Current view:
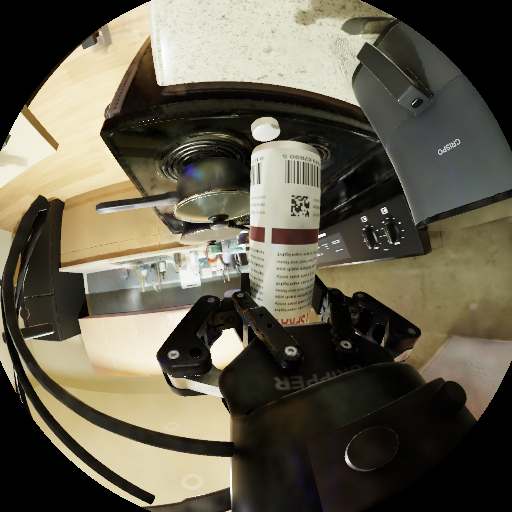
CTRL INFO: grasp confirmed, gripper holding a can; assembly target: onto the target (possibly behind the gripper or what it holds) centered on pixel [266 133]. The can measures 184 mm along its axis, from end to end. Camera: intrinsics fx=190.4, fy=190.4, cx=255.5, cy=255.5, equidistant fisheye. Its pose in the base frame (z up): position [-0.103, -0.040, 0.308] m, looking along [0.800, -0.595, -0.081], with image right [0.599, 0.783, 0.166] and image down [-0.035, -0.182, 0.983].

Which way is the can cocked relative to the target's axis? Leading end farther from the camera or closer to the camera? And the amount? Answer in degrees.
Closer, 15.2 degrees

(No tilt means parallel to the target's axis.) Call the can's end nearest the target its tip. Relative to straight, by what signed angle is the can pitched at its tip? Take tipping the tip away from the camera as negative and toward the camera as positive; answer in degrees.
+15.2°

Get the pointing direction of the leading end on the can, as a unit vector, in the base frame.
[-0.14, 0.33, -0.94]

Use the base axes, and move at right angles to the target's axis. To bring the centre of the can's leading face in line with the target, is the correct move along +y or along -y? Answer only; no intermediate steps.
-y

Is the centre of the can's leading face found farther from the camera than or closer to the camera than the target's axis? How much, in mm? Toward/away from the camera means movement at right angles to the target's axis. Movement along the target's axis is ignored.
Closer, 13.5 mm

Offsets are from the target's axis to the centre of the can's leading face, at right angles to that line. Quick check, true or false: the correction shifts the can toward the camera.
False

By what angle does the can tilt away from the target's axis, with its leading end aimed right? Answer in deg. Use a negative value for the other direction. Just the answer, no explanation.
14.3

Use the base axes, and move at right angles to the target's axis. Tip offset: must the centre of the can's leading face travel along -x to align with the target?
No

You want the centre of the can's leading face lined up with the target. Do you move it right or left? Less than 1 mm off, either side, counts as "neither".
Left

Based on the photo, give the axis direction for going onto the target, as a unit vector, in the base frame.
[0.00, 0.00, -1.00]

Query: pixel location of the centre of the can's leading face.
[285, 151]

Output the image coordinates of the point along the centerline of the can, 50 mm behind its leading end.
[284, 214]

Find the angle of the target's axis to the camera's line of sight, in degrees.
49.8 degrees
